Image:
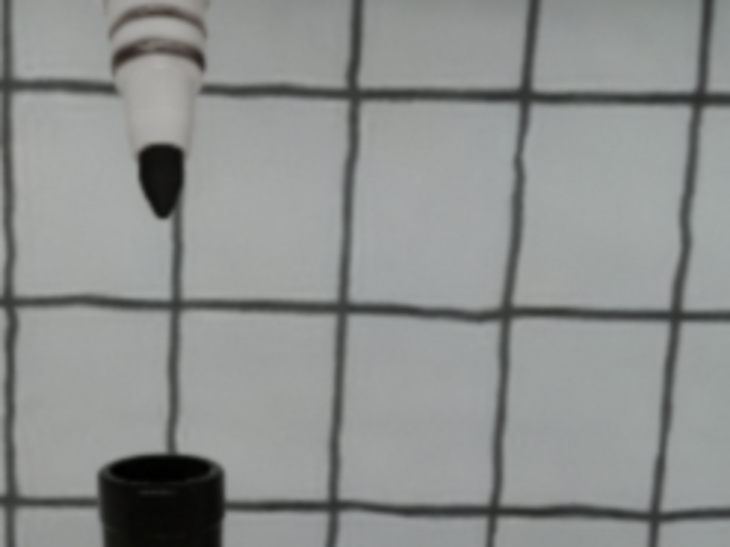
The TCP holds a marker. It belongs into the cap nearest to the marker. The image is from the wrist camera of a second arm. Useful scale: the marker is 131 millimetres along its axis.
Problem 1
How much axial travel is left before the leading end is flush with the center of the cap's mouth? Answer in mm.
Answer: 31.6 mm
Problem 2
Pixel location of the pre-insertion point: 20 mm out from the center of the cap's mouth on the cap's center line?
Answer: [156, 310]
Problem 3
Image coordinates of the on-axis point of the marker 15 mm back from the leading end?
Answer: [159, 103]
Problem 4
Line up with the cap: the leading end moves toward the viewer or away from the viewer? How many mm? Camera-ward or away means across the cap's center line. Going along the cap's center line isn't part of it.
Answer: 4.7 mm away
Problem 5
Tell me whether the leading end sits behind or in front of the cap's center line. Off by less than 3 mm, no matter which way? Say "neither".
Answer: in front
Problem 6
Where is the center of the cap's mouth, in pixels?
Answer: [160, 468]
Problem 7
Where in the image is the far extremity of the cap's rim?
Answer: [160, 455]
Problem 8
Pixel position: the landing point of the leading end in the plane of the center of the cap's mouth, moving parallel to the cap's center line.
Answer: [168, 479]
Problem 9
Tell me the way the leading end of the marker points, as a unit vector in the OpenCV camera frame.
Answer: [0.02, 0.95, -0.30]
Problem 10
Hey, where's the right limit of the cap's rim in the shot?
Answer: [211, 467]
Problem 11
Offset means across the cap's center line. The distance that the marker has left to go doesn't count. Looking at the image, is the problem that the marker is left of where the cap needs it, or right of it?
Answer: It's right of it.
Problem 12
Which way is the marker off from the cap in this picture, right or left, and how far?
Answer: Right, 1.0 mm
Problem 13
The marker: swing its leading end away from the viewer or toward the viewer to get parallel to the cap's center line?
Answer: away
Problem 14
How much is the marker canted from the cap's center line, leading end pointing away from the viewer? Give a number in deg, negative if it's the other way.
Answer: -30
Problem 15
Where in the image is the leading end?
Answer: [162, 217]
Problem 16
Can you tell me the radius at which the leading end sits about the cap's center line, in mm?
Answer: 4.8
